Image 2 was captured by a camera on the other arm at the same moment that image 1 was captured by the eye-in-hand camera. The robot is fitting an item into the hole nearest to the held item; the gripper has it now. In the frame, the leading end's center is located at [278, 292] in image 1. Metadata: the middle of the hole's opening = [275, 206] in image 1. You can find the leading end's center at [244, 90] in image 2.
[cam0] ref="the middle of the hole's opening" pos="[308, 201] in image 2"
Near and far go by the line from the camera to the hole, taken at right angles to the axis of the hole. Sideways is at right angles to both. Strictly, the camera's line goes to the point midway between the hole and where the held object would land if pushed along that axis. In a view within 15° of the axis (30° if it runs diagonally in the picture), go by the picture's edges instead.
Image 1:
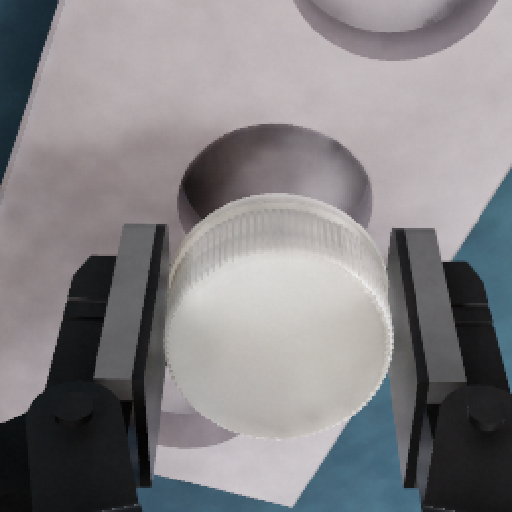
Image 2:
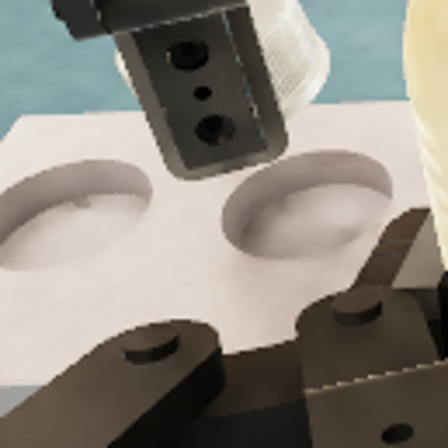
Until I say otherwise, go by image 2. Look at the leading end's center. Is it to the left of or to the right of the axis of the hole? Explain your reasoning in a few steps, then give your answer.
Leading end at [244, 90], hole at [308, 201]
Gap along the axis ≈ 31.9 mm
Pushed straight in, it lands at [281, 208]
Its miss has a component of 27.1 px to the left
Scale that way ≈ 4.75 px/mm
Offset = 27.1 / 4.75 = 5.7 mm
So: Left

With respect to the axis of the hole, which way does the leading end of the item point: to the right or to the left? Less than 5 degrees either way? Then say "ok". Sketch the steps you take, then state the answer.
Leading end at [244, 90]
10 mm back along its center line: [221, 52]
If it were straight, that would be at [231, 50]
The difference has a component of 10.3 px to the left
At about 5.34 px/mm, that's 10.3 / 5.34 = 1.9 mm
Its rear end leans asin(1.9 / 10) = 11° that way, so its leading end points to the right
So: Right

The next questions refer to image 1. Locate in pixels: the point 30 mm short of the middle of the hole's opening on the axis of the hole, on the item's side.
[276, 310]

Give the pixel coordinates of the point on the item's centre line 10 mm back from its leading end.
[278, 324]

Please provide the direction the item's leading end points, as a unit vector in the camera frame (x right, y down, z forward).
[-0.05, -0.46, 0.89]

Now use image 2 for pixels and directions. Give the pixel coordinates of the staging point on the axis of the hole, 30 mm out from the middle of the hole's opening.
[275, 92]

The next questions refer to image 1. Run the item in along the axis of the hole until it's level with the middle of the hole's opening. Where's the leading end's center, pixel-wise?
[277, 182]
